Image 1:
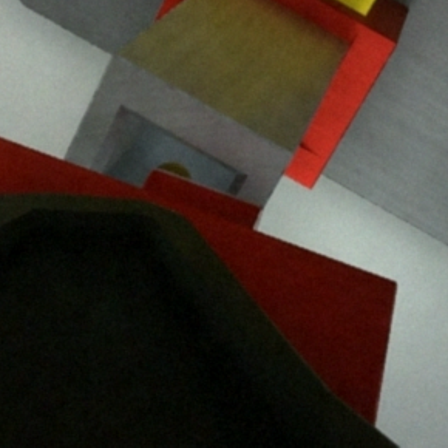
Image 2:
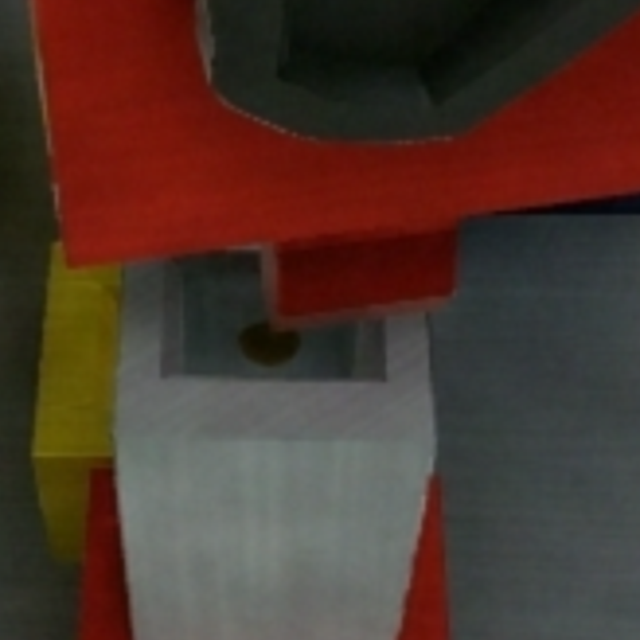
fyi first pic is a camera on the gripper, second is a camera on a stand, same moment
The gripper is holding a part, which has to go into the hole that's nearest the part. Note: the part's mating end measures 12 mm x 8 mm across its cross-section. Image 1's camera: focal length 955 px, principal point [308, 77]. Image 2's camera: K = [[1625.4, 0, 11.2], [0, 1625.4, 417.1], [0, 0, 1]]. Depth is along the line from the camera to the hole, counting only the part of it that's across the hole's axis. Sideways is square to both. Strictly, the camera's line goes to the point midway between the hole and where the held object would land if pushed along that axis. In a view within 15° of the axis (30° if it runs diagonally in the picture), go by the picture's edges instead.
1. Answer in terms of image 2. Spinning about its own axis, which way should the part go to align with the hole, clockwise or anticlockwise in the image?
It should go clockwise.
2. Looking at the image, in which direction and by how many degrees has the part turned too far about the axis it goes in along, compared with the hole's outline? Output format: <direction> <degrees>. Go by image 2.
counterclockwise 11
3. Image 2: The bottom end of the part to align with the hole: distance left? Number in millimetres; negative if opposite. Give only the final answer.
5.4
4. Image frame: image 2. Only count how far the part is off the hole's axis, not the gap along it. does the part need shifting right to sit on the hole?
no
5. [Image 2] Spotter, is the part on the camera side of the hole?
No
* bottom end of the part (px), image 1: [208, 203]
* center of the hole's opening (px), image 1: [162, 181]
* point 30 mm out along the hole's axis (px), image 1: [41, 334]
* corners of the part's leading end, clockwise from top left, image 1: [162, 162], [267, 200], [253, 243], [150, 205]
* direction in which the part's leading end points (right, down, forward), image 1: [0.17, -0.30, 0.94]
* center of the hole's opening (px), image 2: [272, 314]
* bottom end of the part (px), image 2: [350, 300]
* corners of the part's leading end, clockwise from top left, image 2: [259, 282], [426, 259], [444, 318], [273, 341]
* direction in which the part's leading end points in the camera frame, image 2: [0.10, 0.56, 0.82]
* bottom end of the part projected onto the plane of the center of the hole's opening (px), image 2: [350, 305]
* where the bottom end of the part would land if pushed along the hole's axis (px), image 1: [209, 200]
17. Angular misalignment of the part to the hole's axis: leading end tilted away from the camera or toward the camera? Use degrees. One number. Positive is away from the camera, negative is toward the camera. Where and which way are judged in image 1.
1
